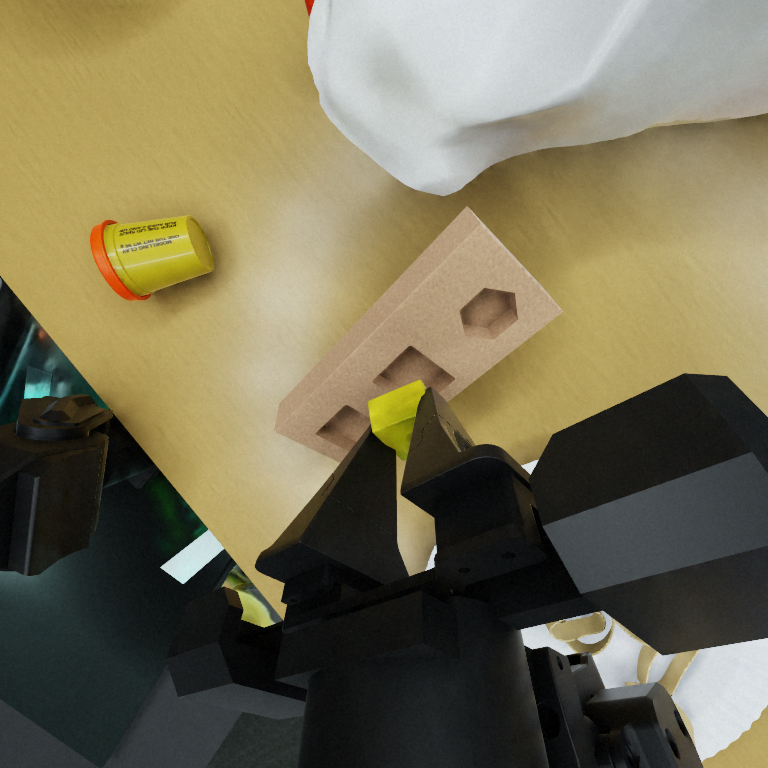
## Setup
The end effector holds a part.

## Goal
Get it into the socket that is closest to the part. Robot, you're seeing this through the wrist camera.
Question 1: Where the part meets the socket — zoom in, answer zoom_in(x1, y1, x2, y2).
zoom_in(300, 320, 470, 490)
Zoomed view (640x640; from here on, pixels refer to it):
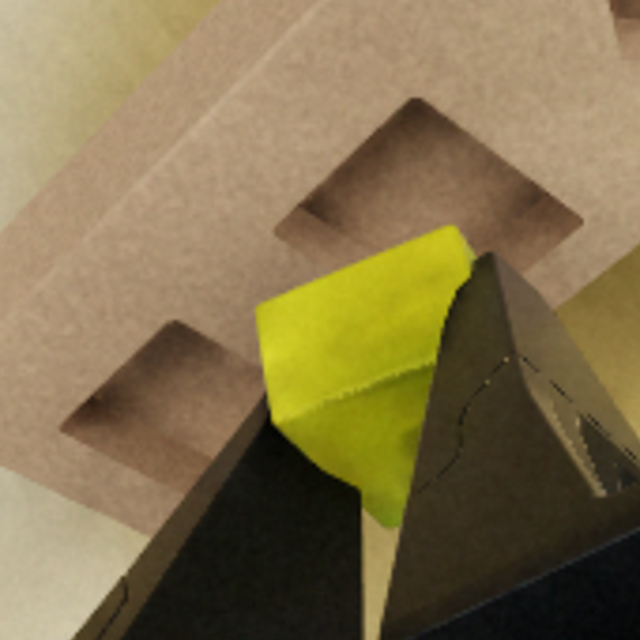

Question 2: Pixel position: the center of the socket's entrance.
[428, 225]

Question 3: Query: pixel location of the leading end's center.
[403, 327]

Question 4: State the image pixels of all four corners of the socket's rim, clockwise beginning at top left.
[266, 231], [415, 93], [589, 220], [440, 340]

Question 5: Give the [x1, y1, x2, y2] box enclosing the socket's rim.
[266, 93, 589, 340]

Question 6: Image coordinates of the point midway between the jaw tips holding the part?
[411, 326]

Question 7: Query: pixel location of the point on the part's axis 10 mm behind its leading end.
[415, 392]

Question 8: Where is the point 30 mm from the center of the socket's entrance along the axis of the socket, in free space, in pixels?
[461, 384]

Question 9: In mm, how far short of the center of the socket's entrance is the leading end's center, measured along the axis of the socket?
18.8 mm

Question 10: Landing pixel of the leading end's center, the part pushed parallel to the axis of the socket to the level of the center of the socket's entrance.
[387, 232]

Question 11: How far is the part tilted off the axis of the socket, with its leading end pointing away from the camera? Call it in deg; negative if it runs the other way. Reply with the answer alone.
-9

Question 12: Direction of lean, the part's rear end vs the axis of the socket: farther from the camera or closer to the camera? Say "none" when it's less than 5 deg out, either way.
Farther

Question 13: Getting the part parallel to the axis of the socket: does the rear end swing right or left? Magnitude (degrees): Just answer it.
0 deg

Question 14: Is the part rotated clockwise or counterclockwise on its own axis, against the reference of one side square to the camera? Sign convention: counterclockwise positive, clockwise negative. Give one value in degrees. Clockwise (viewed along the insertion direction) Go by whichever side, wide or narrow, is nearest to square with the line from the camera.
+18

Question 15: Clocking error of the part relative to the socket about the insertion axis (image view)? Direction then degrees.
CW 20 deg

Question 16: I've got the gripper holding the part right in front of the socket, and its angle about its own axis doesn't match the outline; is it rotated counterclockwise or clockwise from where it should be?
It's rotated 20° clockwise from where it should be.

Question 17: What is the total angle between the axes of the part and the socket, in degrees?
9 deg
